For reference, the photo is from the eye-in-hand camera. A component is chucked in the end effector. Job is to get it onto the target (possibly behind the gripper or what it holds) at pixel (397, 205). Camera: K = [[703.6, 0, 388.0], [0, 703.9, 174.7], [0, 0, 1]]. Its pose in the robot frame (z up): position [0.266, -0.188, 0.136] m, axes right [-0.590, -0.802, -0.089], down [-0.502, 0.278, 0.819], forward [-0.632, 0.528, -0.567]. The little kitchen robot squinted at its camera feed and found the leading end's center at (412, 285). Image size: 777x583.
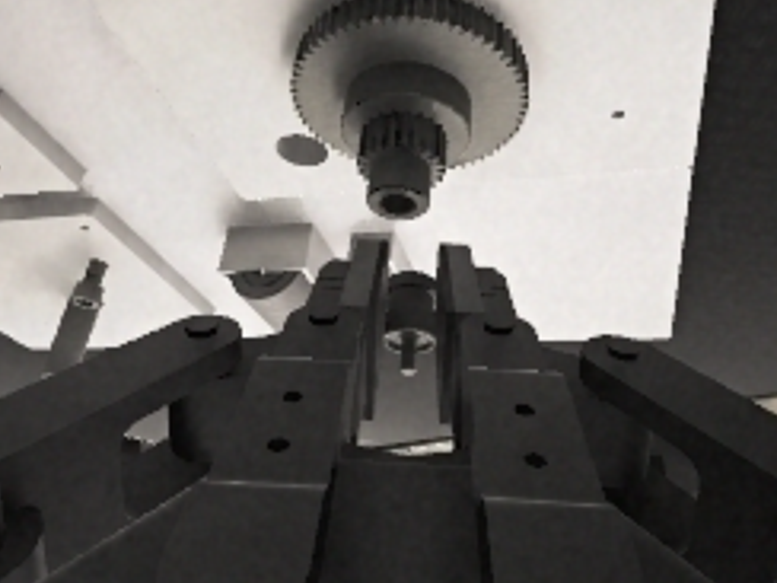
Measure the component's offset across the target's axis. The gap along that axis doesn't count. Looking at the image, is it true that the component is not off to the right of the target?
No
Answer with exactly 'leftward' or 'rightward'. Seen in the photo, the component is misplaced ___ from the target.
rightward
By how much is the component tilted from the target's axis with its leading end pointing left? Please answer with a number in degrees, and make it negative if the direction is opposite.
1
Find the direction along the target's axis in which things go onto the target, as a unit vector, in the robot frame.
[0.00, 0.00, -1.00]
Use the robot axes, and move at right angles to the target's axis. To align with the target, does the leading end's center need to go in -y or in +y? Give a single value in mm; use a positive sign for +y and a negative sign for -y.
-2
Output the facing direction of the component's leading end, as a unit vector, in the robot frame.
[-0.05, 0.07, -1.00]
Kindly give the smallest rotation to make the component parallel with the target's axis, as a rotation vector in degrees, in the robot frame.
[-4, -3, 0]
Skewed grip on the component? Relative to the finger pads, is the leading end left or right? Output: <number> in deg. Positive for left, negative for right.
0
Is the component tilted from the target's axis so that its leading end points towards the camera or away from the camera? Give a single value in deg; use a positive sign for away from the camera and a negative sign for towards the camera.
5
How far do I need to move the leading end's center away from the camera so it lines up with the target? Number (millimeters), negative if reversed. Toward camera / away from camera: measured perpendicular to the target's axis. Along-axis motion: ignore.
-9
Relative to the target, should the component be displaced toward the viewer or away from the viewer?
Toward the viewer
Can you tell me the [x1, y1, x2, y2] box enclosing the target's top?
[365, 187, 429, 221]
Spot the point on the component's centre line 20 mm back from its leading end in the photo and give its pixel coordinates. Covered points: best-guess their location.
(407, 365)
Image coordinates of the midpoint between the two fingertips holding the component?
(411, 295)
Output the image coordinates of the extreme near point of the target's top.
(398, 187)
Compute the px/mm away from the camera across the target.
2.2
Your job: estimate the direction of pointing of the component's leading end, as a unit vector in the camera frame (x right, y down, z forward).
[0.07, -0.77, 0.63]
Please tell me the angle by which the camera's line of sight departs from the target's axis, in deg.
58°
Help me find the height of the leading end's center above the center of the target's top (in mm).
16 mm
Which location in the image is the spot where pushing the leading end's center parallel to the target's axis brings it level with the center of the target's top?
(416, 226)
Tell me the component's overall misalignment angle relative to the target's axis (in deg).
5°
